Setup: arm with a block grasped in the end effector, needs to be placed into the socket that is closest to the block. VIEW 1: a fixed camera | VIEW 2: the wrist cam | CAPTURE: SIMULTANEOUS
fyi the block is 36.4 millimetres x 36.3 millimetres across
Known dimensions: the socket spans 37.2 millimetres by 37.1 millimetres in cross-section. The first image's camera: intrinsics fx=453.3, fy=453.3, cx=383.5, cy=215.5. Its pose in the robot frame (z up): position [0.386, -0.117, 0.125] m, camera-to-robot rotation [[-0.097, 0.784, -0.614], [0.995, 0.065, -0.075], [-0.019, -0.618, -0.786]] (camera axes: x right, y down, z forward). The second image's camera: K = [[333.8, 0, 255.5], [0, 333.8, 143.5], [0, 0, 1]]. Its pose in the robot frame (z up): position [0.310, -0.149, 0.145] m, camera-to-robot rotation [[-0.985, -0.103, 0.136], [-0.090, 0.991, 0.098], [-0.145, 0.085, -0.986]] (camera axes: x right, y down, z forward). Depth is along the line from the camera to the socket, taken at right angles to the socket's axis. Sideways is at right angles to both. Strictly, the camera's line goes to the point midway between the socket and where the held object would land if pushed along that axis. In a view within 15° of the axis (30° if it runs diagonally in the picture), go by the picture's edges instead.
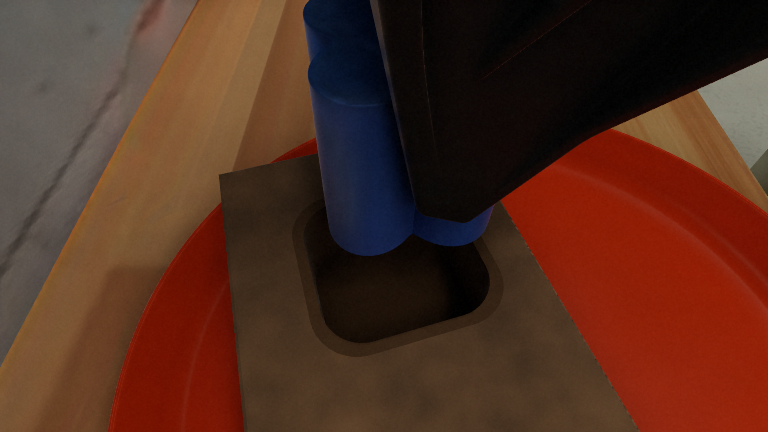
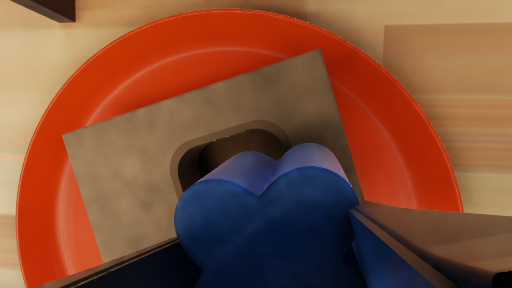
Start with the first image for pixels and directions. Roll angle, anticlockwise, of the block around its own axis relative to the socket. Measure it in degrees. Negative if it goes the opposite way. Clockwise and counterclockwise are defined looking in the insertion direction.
-9

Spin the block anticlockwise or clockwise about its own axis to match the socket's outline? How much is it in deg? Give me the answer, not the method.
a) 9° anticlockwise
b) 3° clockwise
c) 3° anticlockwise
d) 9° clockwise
a

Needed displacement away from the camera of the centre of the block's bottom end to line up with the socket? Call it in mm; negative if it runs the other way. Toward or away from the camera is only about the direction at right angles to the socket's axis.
-15.2

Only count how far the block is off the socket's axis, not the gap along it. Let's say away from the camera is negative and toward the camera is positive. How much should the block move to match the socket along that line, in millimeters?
+15.2 mm

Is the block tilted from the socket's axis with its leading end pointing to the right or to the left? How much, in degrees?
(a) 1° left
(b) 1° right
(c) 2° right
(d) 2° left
d

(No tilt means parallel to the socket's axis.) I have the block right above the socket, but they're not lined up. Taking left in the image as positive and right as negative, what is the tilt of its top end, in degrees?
-2°

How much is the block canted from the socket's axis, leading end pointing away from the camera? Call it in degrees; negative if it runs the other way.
0

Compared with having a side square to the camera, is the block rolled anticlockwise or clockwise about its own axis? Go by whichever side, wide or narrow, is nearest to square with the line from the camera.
Anticlockwise

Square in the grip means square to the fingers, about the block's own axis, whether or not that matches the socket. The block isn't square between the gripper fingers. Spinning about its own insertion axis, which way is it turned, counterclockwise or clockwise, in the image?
clockwise

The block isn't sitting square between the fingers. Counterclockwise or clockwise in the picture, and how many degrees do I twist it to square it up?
Counterclockwise, 6°
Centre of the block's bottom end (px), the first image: [402, 187]
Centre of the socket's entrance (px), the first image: [392, 254]
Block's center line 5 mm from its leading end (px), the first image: [403, 173]
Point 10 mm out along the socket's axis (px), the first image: [392, 227]
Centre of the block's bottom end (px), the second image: [283, 204]
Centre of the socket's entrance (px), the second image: [238, 191]
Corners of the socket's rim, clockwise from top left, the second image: [170, 153], [276, 121], [309, 231], [203, 257]
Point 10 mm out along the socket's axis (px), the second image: [232, 199]
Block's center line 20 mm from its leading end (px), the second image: [278, 228]
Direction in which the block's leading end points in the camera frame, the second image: [0.15, -0.11, 0.98]
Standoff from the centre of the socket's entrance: 5.4 mm
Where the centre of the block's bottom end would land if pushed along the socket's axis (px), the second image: [284, 200]
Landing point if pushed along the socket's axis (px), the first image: [401, 202]
